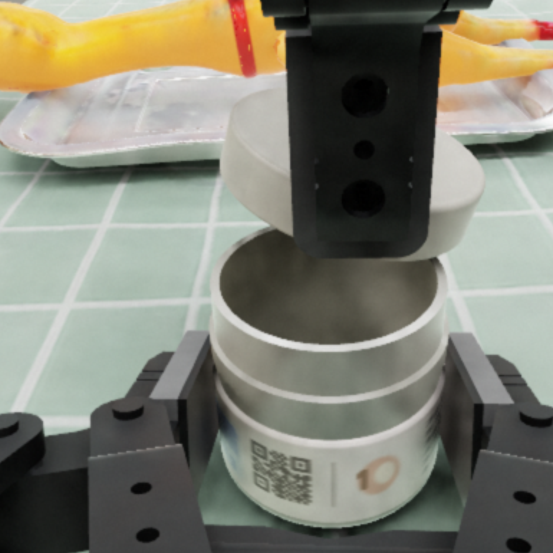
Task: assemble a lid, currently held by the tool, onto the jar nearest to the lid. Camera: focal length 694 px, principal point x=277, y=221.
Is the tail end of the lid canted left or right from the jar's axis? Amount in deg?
Right, 15°
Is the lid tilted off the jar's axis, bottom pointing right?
No
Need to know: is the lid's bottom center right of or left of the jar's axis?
Right
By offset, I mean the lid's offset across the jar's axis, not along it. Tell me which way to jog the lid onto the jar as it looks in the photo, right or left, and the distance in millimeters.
Left, 3.4 millimeters
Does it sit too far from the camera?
Yes.
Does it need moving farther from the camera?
No.
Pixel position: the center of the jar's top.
x=327, y=274
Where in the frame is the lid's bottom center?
x=343, y=187
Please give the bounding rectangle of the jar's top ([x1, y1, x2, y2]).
[208, 217, 446, 350]
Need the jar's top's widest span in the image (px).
237 px
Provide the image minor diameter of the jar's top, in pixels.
133 px
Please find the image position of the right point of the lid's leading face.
x=464, y=216
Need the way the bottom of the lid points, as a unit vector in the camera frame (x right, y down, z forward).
[-0.22, 0.84, 0.50]
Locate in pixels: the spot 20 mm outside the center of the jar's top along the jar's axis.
x=326, y=182
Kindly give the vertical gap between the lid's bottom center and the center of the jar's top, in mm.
9.8 mm
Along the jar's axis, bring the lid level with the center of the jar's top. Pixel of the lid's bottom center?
x=343, y=228
